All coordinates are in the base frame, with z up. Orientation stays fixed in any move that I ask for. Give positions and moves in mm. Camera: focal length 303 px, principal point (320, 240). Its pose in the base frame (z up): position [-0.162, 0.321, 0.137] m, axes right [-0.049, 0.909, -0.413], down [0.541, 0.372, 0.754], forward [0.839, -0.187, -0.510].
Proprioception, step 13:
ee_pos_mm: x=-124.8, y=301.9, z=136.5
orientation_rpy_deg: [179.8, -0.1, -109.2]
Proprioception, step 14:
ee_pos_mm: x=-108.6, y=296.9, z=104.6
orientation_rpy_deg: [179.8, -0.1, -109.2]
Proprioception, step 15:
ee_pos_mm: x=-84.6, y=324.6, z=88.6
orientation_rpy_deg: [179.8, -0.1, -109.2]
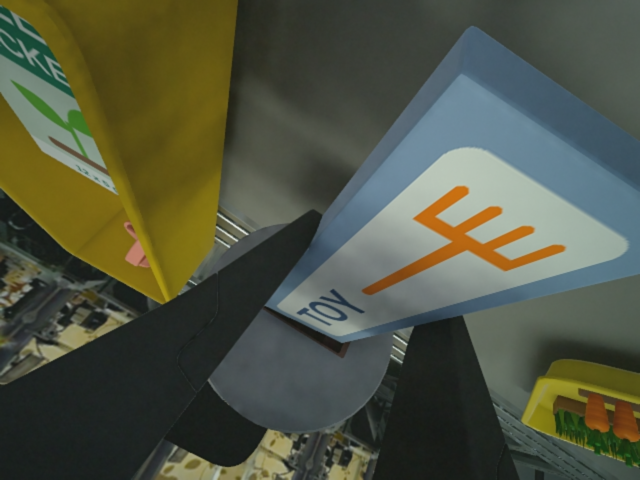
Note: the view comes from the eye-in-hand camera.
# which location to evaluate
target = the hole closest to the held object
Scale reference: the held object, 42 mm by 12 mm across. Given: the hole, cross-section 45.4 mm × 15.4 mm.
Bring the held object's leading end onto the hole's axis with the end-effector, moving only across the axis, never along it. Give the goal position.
x=-84.4, y=325.1, z=88.7

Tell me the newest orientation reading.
[179.8, -0.1, -109.2]
